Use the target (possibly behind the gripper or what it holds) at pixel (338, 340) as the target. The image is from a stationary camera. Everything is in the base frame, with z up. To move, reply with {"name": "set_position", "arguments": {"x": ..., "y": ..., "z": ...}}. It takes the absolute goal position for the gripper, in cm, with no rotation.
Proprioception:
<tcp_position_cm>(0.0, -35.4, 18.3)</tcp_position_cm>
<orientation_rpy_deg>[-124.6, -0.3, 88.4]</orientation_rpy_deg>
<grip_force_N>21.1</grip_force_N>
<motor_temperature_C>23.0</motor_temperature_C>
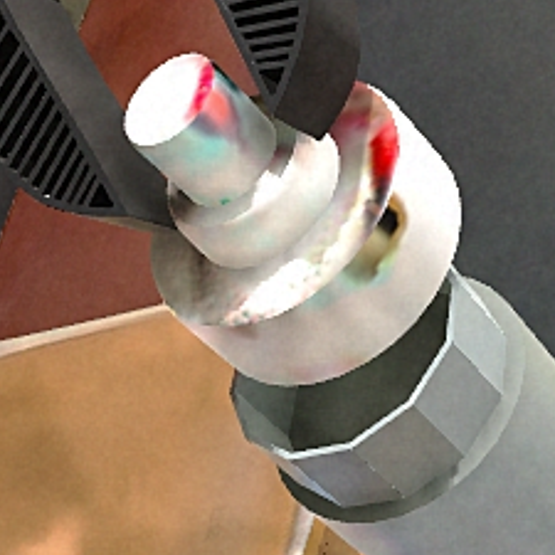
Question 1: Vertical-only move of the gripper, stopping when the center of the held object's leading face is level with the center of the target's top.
{"name": "set_position", "arguments": {"x": 0.0, "y": -35.4, "z": 17.6}}
